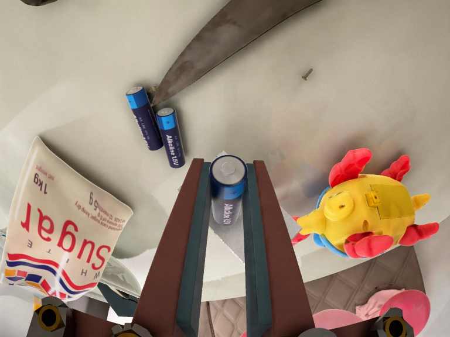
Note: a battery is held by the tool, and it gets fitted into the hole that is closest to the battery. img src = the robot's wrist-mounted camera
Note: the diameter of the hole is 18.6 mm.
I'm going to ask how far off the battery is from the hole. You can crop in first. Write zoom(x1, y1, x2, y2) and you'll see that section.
zoom(160, 160, 260, 260)
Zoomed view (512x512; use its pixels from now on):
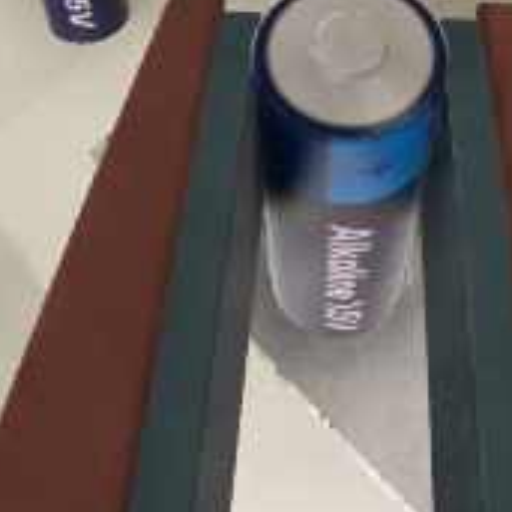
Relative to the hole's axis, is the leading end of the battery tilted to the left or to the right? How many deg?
left, 1.0°
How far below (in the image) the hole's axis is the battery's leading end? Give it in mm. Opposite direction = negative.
5
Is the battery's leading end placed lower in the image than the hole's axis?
yes
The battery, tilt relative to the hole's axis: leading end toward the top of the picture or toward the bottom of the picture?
down
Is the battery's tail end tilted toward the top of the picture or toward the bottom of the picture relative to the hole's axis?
up
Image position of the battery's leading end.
(336, 279)
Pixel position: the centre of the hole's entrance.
(342, 238)
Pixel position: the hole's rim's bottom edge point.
(343, 319)
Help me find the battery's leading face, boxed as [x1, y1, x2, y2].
[272, 220, 400, 340]
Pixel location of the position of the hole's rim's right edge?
(424, 237)
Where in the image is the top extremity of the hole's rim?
(342, 159)
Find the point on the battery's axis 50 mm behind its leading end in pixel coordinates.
(351, 43)
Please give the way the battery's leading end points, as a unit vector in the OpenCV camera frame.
[-0.02, 0.52, 0.86]
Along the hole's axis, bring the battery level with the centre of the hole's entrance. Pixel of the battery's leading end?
(336, 283)
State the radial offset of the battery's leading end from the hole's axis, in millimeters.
5 mm
